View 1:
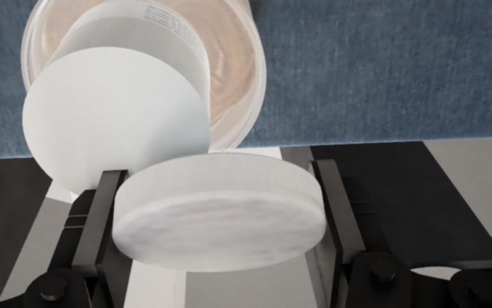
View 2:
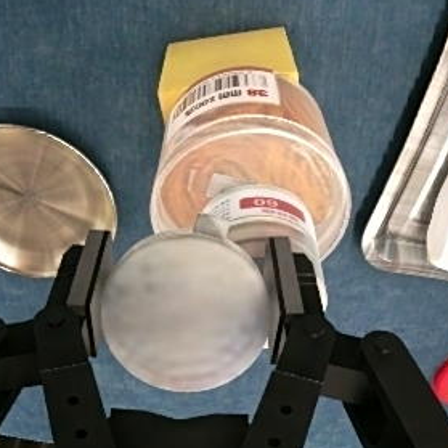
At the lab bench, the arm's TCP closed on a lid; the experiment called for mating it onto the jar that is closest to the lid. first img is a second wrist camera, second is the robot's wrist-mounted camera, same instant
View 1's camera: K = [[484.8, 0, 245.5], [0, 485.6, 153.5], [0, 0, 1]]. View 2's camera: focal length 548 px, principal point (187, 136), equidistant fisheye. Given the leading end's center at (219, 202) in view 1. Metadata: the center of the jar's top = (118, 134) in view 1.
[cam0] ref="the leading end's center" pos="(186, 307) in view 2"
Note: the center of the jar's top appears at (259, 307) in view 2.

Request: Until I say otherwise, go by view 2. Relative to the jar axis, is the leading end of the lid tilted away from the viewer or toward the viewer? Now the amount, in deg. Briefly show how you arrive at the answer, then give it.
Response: If it were straight, the lid would be seen about 47° from end-on
It's seen about 20° from end-on
Its tail end leans 47 - 20 = 27° toward the viewer, so its leading end points away from the viewer
Answer: away, 27 degrees
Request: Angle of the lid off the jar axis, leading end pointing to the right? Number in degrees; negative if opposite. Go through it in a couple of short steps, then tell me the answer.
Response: Leading end at (186, 307)
10 mm back along its center line: (185, 318)
If it were straight, that would be at (184, 330)
The difference has a component of 1.4 px to the right
At about 3.31 px/mm, that's 1.4 / 3.31 = 0.4 mm
Its tail end leans asin(0.4 / 10) = 2° that way, so its leading end points to the left
Answer: -2
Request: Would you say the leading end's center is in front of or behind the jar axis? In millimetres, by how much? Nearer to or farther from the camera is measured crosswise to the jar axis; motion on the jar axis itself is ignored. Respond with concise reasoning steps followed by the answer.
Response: View 2: leading end at (186, 307), jar at (259, 307)
View 1: leading end at (219, 202), jar at (118, 134)
Let g be the gap along the axis, d the offset away from view 2's camera, and s the offset to the right in view 2
s ≈ -24.5 mm
In view 2 it looks -1.4 mm out along the axis: 0.74 g + 0.67 d + 0.06 s = -1.4
In view 1 it looks 9.6 mm out along the axis: 0.53 g - 0.76 d + 0.38 s = 9.6
Solving: g = 13.9 mm, d = -15.2 mm
Answer: in front, 15.2 mm
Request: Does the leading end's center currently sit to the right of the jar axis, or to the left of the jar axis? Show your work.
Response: Leading end at (186, 307), jar at (259, 307)
Gap along the axis ≈ 14.0 mm
Pushed straight on, it lands at (188, 276)
Its miss has a component of 71.3 px to the left
Scale that way ≈ 2.9 px/mm
Offset = 71.3 / 2.9 = 24.6 mm
Answer: left
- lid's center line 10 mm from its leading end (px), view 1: (221, 240)
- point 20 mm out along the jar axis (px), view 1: (105, 179)
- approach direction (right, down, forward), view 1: [-0.07, -0.54, 0.84]
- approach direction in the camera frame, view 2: [0.06, -0.49, 0.87]
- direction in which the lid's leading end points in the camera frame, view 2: [0.03, -0.04, 1.00]
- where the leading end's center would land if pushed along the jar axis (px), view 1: (218, 171)
